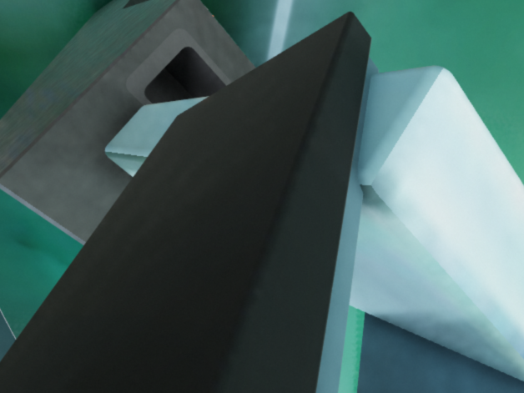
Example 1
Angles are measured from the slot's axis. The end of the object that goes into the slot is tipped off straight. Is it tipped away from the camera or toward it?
away
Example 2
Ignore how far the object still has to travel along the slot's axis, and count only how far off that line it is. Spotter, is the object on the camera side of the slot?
Yes
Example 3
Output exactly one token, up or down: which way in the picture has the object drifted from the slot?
down
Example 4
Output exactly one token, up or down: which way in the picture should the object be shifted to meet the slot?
up
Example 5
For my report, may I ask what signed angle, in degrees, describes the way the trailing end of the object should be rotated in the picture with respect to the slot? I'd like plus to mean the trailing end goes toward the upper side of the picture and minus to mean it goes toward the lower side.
-5°
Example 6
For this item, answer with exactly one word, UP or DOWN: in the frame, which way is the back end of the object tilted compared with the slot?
UP
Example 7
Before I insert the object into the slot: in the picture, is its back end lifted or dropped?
Lifted
